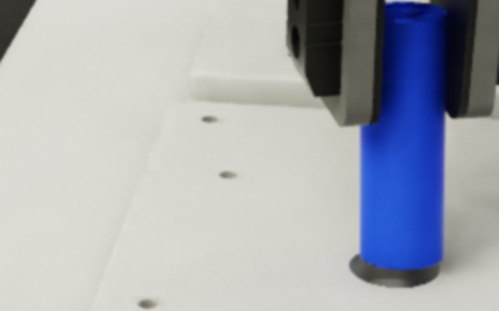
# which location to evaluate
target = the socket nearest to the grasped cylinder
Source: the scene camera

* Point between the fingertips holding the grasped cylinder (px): (403, 69)
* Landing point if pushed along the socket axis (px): (401, 264)
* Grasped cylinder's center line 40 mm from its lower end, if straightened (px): (410, 65)
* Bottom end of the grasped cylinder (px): (401, 257)
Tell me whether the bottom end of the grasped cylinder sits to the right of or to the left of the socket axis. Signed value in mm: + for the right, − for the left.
+1.2
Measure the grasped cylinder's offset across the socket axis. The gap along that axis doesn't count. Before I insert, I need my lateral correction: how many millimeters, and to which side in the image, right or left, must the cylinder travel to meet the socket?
1.2 mm, left
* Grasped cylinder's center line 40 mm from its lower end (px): (402, 57)
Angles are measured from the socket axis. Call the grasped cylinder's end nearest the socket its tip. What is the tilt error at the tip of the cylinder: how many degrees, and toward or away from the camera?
7° toward the camera
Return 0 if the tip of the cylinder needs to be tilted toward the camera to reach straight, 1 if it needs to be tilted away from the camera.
1
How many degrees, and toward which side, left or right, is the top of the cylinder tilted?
2 degrees, left
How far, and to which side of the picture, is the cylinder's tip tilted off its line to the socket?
2° to the right
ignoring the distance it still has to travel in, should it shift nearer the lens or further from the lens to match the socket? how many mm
nearer the lens, 1.4 mm
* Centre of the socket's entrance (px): (394, 266)
